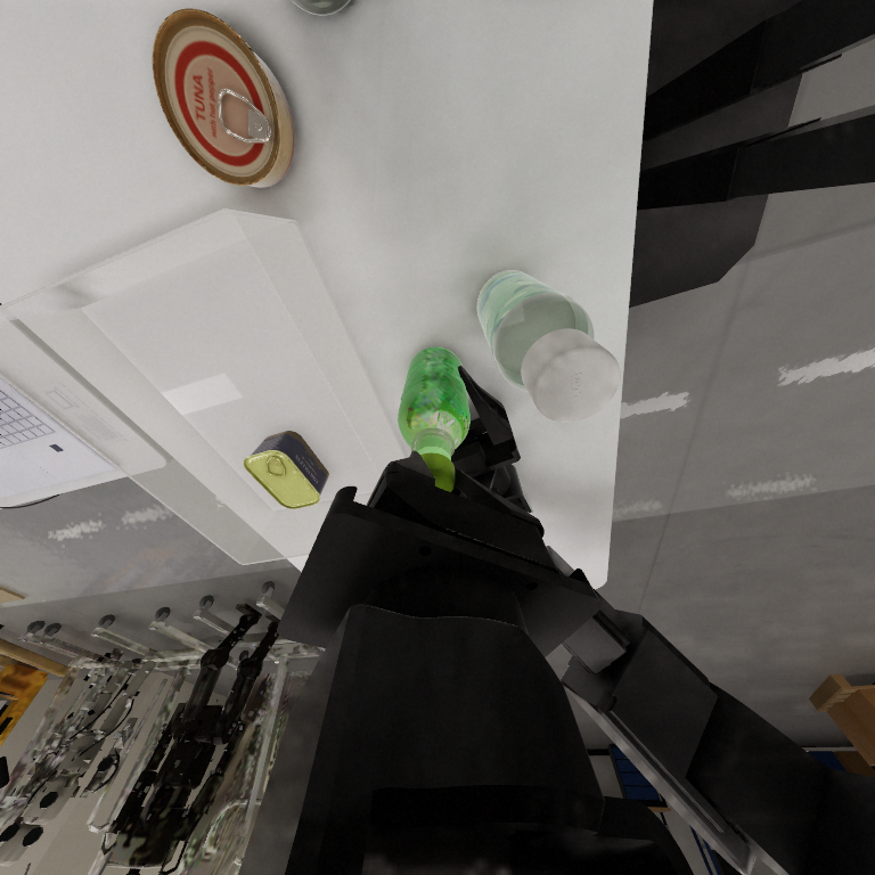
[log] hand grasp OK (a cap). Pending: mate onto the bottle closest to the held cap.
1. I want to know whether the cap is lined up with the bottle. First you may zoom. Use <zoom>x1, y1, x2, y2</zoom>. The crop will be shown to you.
<zoom>370, 410, 490, 530</zoom>
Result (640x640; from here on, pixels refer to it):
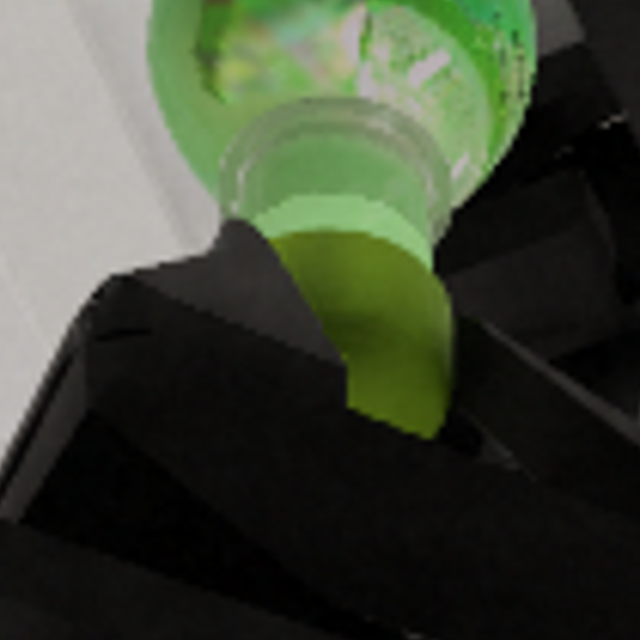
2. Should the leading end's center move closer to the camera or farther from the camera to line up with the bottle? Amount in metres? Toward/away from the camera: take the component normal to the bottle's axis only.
0.0020 m closer
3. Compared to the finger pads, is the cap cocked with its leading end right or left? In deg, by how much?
Unclear from this view: somewhere between 22° left and 43° right. I'd look again from closer, or from another side.
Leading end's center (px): [331, 321]
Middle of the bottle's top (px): [332, 271]
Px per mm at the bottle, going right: 7.7
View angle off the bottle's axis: 41°
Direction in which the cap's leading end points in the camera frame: [0.03, -0.59, 0.81]
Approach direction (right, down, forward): [0.02, -0.59, 0.81]
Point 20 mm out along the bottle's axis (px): [326, 382]
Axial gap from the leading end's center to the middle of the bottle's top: 0.0072 m
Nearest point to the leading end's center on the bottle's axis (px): [330, 308]
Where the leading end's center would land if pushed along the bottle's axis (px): [333, 283]
